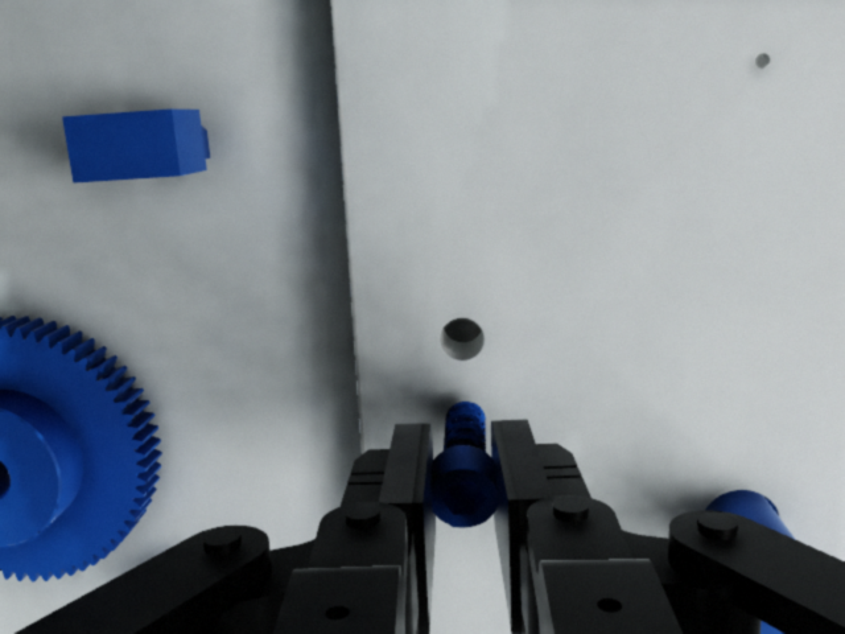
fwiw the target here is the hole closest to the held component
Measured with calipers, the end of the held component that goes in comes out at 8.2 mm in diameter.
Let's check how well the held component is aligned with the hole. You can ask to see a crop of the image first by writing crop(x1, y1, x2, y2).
crop(320, 250, 580, 510)
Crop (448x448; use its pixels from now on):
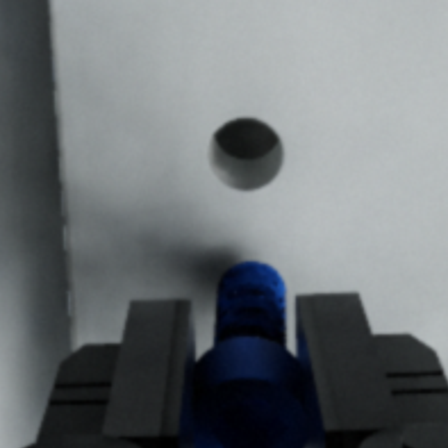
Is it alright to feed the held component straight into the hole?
No. Tilt the held component's rear end 9.7° to the near side, pivoting on its leading end. Shift the held component 1.6 mm left and 15.9 mm to the near side. Then push it straight in.
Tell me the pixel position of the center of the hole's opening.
[245, 154]
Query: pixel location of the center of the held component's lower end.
[251, 289]
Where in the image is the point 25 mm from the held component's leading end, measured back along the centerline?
[248, 411]
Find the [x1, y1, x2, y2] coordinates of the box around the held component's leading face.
[216, 259, 285, 319]
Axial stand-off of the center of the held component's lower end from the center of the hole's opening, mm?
3.7 mm
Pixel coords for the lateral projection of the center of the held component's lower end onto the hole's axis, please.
[244, 162]
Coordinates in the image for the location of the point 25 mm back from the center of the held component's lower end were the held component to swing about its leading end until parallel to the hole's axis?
[247, 375]
